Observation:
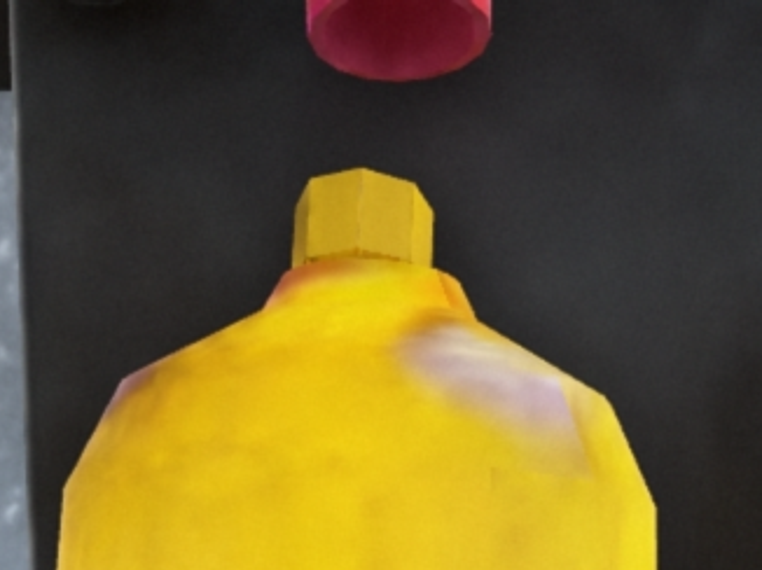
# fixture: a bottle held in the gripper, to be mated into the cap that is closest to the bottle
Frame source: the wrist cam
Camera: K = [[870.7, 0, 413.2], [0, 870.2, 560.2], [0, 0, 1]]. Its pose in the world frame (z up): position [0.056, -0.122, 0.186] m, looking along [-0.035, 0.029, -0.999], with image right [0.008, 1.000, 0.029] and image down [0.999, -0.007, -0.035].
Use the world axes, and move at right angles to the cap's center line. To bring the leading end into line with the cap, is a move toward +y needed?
yes

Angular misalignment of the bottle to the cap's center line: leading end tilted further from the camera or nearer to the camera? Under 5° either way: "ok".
further

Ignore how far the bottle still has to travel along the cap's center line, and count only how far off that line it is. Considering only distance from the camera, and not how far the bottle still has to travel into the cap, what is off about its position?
It is too far from the camera

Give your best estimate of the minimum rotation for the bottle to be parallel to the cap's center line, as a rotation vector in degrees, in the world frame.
[0, 12, 3]

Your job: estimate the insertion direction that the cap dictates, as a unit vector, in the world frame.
[-1.00, 0.00, 0.08]

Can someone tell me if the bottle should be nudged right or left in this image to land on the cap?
It should be nudged right.

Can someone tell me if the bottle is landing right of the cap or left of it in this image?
It's landing left of it.

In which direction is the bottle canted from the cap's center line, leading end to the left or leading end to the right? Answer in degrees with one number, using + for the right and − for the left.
3

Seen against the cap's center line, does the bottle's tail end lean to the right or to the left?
left

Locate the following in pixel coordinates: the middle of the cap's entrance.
(399,35)

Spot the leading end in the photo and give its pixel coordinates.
(364,209)

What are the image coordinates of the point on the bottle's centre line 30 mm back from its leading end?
(351,468)

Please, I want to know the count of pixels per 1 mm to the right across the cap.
9.2

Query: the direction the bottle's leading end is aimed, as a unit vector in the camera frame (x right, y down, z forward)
[0.04, -0.99, 0.16]

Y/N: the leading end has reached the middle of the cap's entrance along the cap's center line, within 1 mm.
no

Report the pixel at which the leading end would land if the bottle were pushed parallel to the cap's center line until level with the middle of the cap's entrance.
(363,47)

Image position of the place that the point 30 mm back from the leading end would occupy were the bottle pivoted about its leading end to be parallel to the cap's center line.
(366,477)

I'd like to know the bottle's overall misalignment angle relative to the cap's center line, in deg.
12°
